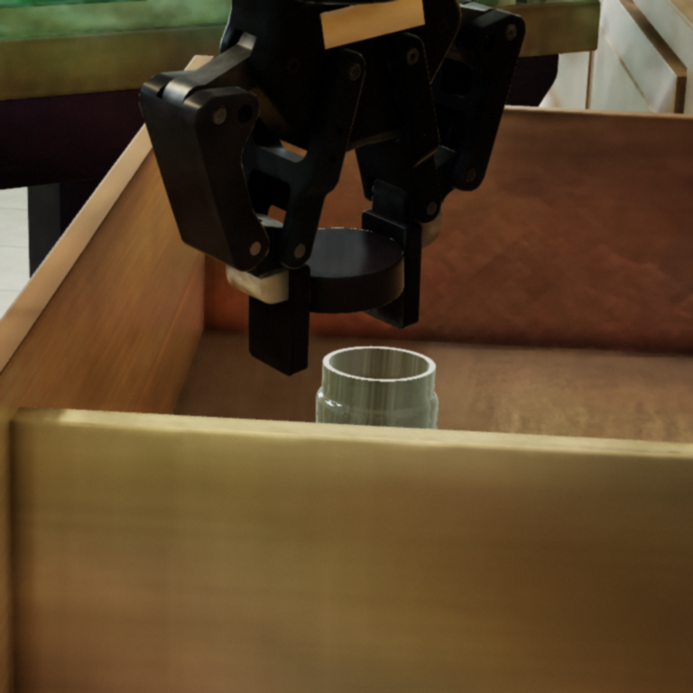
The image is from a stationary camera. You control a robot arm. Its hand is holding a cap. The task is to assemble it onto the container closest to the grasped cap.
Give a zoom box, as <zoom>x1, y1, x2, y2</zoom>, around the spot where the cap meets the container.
<zoom>130, 130, 540, 540</zoom>
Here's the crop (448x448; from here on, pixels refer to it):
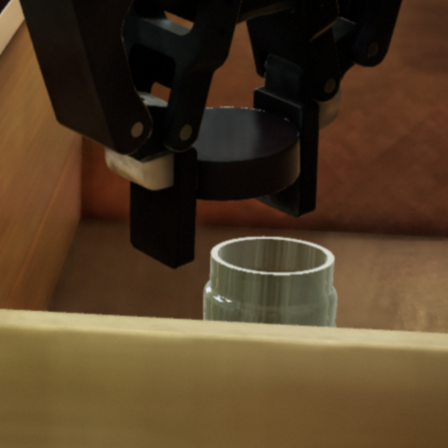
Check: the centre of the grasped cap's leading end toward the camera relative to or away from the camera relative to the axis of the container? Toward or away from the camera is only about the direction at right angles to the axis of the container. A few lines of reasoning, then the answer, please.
Leading end at (225,171), container at (272,254)
Gap along the axis ≈ 32.7 mm
Pushed straight on, it lands at (221,275)
Its miss has a component of 23.0 px toward the camera
Scale that way ≈ 1.02 px/mm
Offset = 23.0 / 1.02 = 22.5 mm
=> toward
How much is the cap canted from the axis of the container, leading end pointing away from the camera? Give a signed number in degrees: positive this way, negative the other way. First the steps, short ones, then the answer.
If it were straight, the cap would be seen about 74° from end-on
It's seen about 67° from end-on
Its back end leans 74 - 67 = 7° toward the camera, so its leading end points away from the camera
=> +7
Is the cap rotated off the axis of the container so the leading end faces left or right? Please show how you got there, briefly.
Leading end at (225,171)
10 mm back along its center line: (224,140)
If it were straight, that would be at (226,138)
The difference has a component of 1.6 px left
At about 3.4 px/mm, that's 1.6 / 3.4 = 0.5 mm
Its back end leans asin(0.5 / 10) = 3° that way, so its leading end points right
=> right
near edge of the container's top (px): (272,274)
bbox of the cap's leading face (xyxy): [150, 142, 299, 201]
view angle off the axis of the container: 72°
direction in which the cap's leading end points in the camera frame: [0.01, 0.91, 0.42]
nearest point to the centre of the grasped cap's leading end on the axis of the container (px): (276,153)
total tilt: 8°
